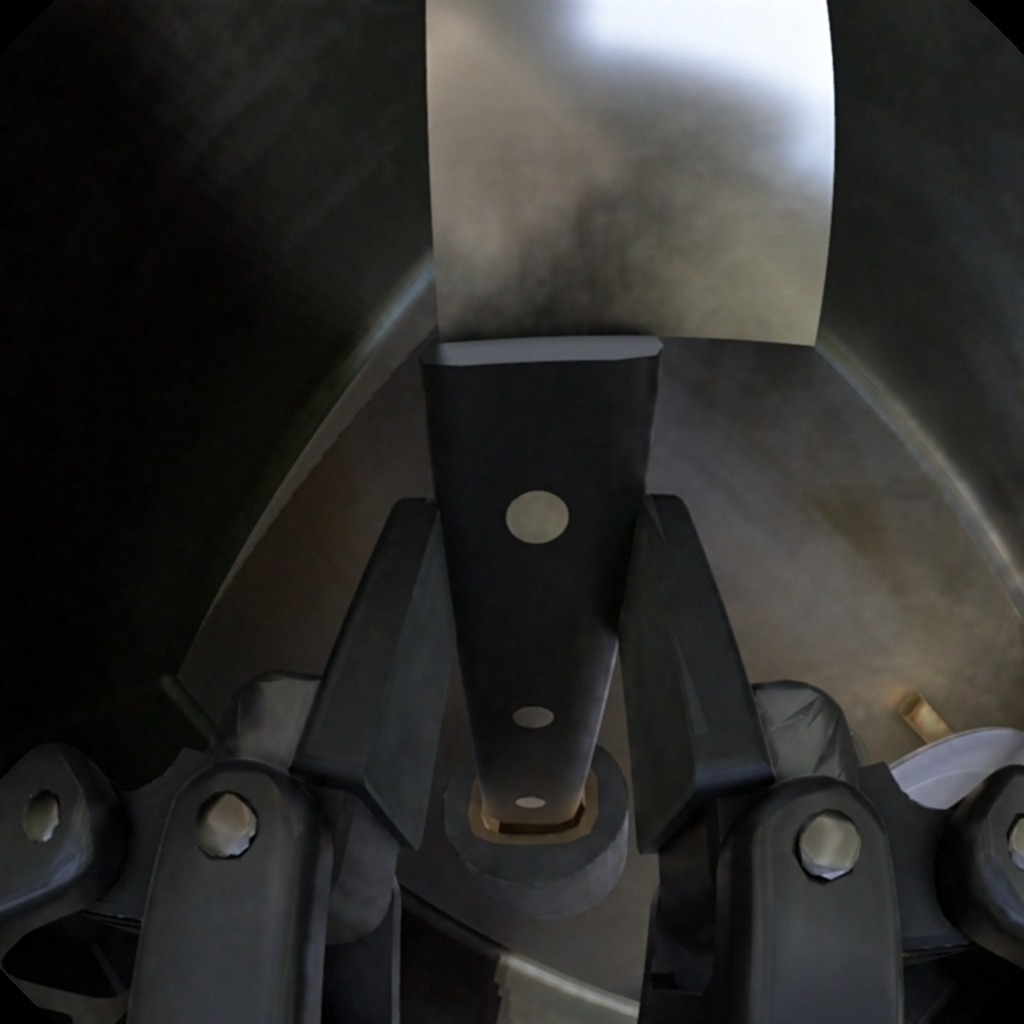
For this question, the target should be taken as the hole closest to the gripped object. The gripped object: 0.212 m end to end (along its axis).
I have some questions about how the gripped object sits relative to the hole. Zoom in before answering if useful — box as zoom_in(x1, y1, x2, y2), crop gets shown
zoom_in(350, 590, 760, 1000)
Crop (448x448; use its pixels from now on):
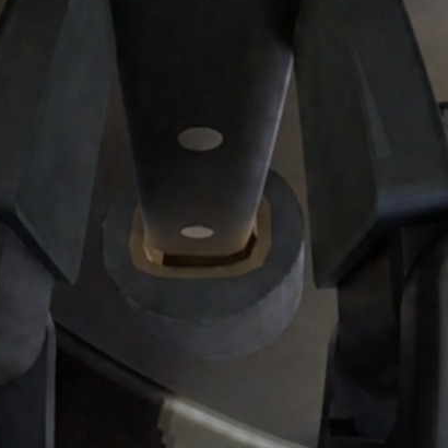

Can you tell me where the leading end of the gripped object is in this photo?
(198, 220)

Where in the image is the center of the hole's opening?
(199, 228)

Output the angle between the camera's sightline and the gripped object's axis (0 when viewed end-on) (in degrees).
23

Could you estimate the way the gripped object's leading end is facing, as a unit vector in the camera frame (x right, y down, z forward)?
[0.03, 0.83, 0.55]

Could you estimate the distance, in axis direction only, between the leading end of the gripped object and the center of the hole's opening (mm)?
4.2

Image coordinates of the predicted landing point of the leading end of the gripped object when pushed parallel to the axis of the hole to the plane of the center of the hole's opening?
(200, 227)

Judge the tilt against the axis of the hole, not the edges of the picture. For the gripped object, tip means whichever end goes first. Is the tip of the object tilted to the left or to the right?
The tip is tilted to the left.

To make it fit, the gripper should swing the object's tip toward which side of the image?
Right

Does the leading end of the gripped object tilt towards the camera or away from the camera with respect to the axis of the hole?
Away

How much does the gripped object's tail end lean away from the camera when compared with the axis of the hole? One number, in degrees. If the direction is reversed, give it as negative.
-8
